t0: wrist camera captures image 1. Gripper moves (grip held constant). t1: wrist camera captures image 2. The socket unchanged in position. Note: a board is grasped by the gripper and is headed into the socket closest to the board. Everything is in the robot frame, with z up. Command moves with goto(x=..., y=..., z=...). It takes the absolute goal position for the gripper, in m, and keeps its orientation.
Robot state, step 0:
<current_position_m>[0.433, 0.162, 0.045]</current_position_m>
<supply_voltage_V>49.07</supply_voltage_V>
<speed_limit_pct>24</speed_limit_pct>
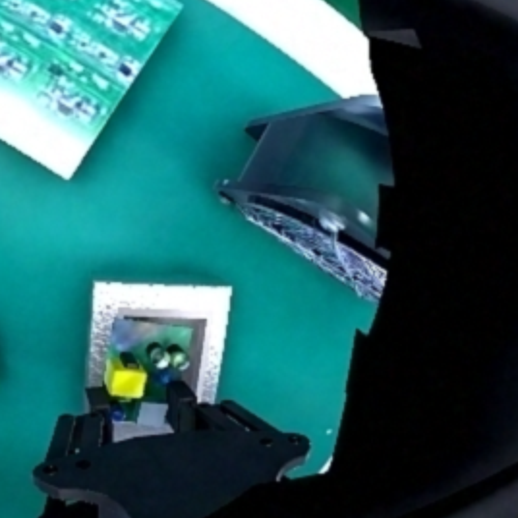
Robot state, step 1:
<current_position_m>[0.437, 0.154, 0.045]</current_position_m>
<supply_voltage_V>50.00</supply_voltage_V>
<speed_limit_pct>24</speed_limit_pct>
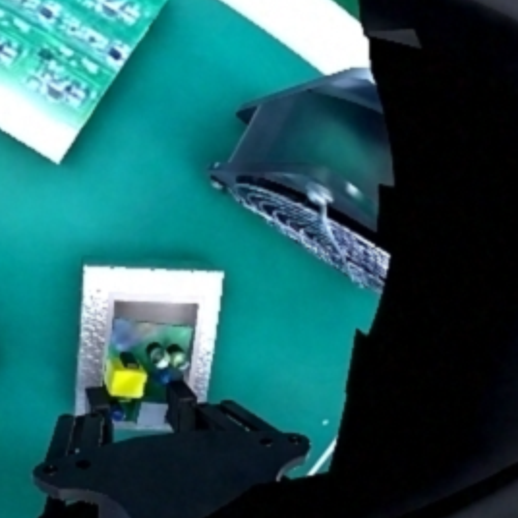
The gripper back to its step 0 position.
goto(x=0.433, y=0.162, z=0.045)
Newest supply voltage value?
50.00 V
